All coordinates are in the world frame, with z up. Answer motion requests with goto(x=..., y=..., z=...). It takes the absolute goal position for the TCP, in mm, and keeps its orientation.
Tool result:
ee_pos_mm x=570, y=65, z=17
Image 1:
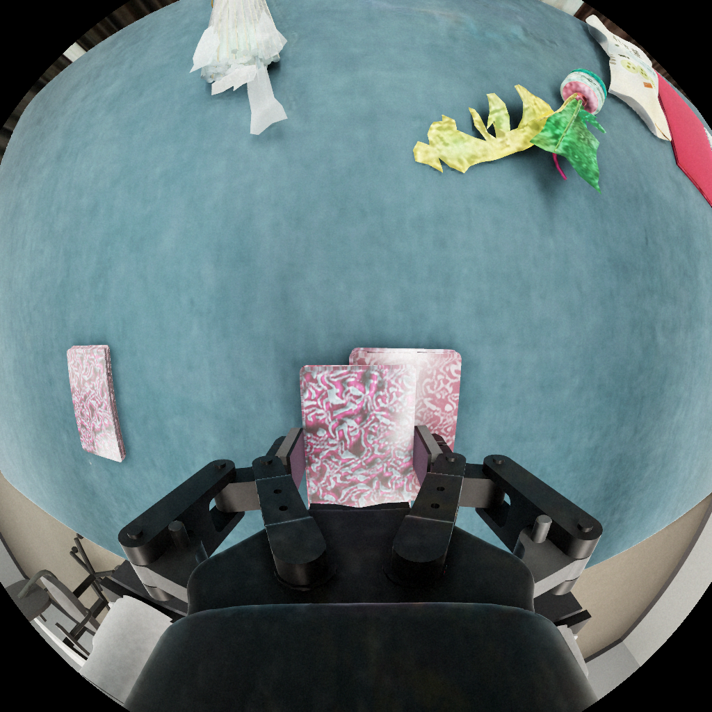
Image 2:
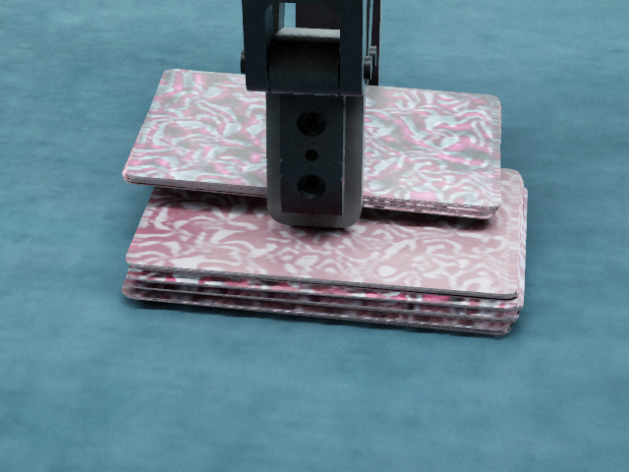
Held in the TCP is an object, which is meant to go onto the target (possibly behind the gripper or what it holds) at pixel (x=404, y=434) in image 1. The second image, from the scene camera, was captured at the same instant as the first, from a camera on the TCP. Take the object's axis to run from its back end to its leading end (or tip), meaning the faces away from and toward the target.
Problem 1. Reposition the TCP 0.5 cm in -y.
goto(x=570, y=60, z=17)
